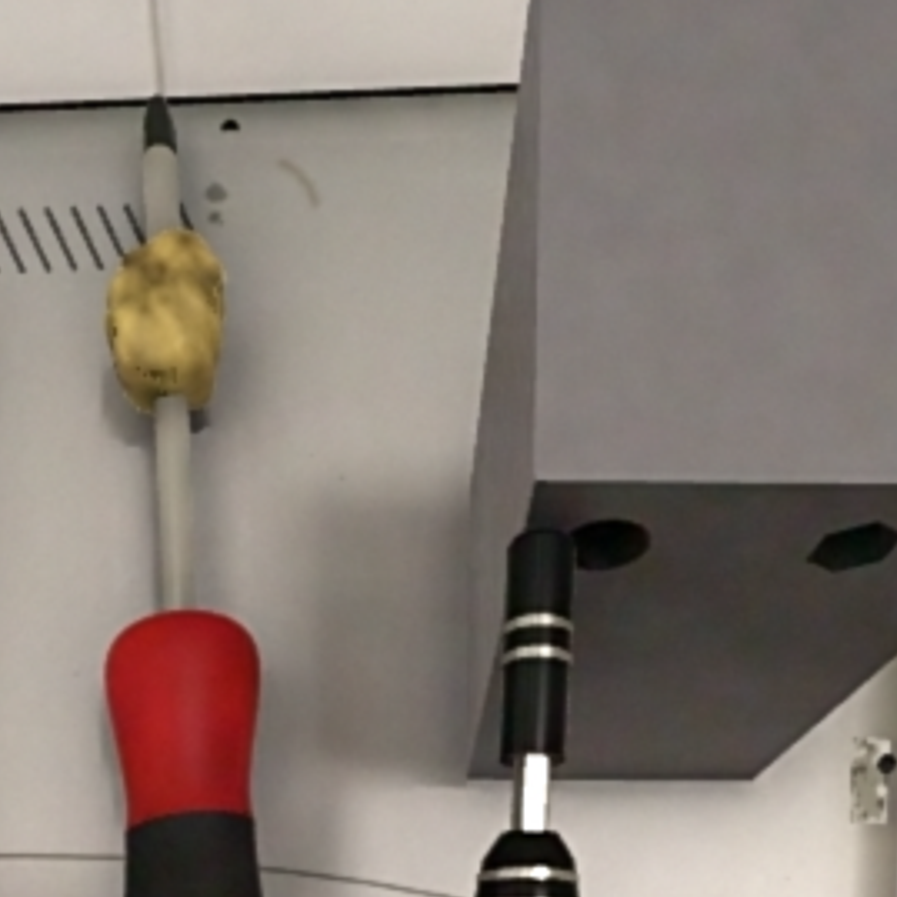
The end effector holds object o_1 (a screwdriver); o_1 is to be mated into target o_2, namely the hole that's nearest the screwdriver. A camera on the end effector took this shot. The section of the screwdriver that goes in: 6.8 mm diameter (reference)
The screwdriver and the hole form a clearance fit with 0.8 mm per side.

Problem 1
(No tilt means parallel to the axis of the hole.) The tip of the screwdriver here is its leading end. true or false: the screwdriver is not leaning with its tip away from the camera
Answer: true

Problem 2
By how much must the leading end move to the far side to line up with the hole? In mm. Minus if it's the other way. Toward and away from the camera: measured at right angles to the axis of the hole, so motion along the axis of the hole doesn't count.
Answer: 4.3

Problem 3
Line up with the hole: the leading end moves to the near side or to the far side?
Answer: far side

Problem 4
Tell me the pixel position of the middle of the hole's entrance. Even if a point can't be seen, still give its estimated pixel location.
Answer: (604, 546)

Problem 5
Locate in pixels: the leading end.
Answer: (541, 543)

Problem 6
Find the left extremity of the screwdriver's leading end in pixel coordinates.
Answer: (506, 545)

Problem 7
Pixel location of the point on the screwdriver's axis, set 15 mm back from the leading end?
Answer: (534, 711)

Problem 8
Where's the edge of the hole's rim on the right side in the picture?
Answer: (648, 542)

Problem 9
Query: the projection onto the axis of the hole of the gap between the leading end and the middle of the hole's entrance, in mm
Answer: 1.6 mm

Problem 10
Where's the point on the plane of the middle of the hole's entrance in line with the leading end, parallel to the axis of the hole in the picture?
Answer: (541, 526)

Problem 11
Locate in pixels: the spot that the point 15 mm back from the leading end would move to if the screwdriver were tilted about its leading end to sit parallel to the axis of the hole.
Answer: (538, 707)
